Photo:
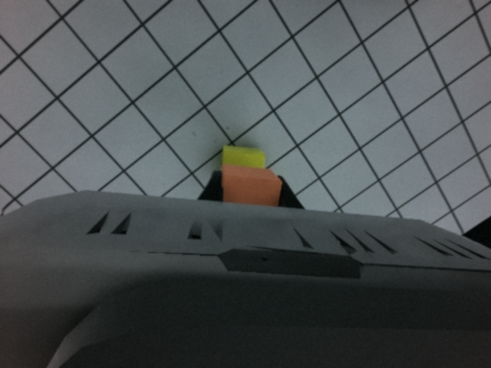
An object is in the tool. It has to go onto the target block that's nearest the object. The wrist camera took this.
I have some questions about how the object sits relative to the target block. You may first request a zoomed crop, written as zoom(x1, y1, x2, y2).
zoom(180, 110, 300, 230)
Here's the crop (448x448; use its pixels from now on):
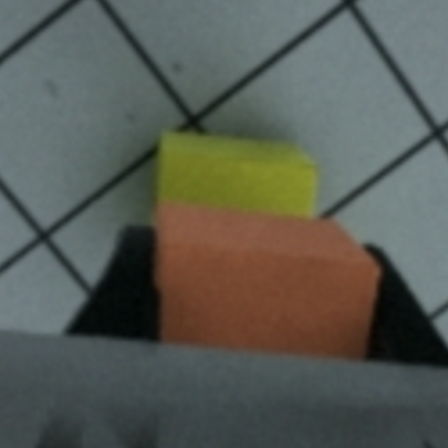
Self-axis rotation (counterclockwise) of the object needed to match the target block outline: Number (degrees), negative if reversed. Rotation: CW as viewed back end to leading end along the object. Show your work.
Across its leading end, its midline runs from [146, 287] to [325, 304]
Matched to the target block, that would run from [146, 289] to [325, 302]
So it's rolled about 1° clockwise
Answer: 1
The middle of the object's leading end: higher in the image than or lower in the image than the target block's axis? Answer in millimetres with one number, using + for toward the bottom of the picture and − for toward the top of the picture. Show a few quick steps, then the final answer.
Leading end at [237, 295], target block at [231, 237]
Gap along the axis ≈ 26.0 mm
Pushed straight on, it lands at [228, 261]
Its miss has a component of 23.8 px toward the bottom of the picture
Scale that way ≈ 4.53 px/mm
Offset = 23.8 / 4.53 = 5.3 mm
Answer: 5.3
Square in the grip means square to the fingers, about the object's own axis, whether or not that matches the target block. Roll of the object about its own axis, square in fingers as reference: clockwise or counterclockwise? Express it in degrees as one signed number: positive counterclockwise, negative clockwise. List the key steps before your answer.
Across its leading end, its midline runs from [146, 287] to [325, 304]
Square in the fingers, that would run from [146, 287] to [325, 304]
So it's rolled about 0°
Answer: 0
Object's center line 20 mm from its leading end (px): [248, 329]
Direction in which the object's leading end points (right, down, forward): [-0.11, -0.27, 0.96]
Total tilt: 2°
